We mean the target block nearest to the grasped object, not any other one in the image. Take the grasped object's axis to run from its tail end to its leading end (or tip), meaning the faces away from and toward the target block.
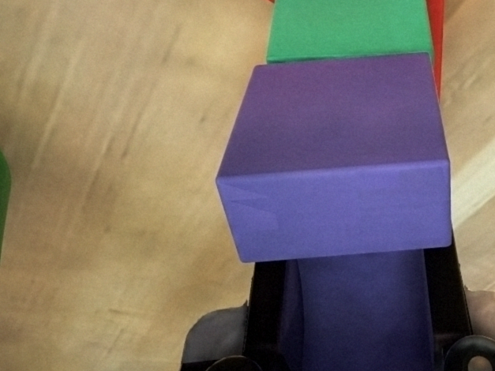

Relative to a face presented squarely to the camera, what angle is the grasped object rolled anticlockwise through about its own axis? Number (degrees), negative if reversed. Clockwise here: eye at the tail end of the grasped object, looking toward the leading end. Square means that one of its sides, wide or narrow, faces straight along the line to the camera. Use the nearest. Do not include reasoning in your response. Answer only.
6
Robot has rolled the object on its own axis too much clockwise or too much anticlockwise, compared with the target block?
anticlockwise
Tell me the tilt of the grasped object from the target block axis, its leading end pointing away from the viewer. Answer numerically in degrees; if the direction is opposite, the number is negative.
12
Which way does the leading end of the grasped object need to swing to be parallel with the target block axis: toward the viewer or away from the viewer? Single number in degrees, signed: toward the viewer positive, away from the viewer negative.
12
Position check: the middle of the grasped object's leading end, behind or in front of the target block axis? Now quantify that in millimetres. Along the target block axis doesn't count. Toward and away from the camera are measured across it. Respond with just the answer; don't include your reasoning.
In front, 1.6 mm
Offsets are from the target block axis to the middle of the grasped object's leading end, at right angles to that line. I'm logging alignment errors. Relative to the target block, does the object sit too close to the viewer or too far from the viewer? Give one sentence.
It sits too close to the viewer.
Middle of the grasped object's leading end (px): [360, 195]
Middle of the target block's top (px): [361, 170]
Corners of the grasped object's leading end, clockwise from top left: [253, 63], [430, 49], [438, 291], [308, 303]
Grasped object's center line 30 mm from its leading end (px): [360, 288]
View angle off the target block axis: 49°
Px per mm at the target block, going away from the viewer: 2.5
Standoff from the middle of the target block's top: 9.7 mm
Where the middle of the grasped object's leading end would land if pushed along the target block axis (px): [360, 166]
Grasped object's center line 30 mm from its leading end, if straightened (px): [360, 305]
